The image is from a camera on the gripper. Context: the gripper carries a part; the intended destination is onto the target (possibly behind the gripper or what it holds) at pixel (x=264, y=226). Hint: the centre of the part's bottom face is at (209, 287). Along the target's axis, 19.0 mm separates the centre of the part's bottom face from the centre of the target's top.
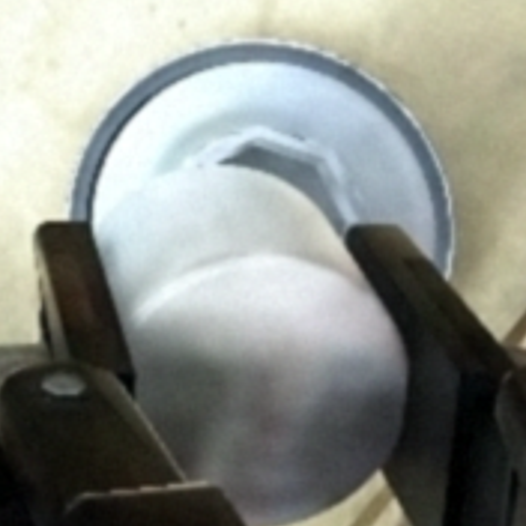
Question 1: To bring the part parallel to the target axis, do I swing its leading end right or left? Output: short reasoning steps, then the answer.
Leading end at (209, 287)
20 mm back along its center line: (245, 373)
If it were straight, that would be at (207, 295)
The difference has a component of 36.2 px right
At about 9.54 px/mm, that's 36.2 / 9.54 = 3.8 mm
Its tail end leans asin(3.8 / 20) = 11° that way, so its leading end points left
So: Right
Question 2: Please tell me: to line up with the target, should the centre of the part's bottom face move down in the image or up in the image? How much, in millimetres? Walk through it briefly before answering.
Leading end at (209, 287), target at (264, 226)
Gap along the axis ≈ 19.0 mm
Pushed straight on, it lands at (210, 282)
Its miss has a component of 56.0 px down in the image
Scale that way ≈ 7.57 px/mm
Offset = 56.0 / 7.57 = 7.4 mm
So: 7.4 mm up
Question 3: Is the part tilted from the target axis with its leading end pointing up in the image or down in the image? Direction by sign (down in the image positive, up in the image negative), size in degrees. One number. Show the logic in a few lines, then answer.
Leading end at (209, 287)
20 mm back along its center line: (245, 373)
If it were straight, that would be at (207, 295)
The difference has a component of 79.4 px down in the image
At about 9.51 px/mm, that's 79.4 / 9.51 = 8.3 mm
Its tail end leans asin(8.3 / 20) = 25° that way, so its leading end points up in the image
So: -25
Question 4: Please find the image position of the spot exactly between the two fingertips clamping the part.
(209, 295)
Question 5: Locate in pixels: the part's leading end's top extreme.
(217, 163)
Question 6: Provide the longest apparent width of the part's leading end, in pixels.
270
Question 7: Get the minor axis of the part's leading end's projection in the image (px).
239
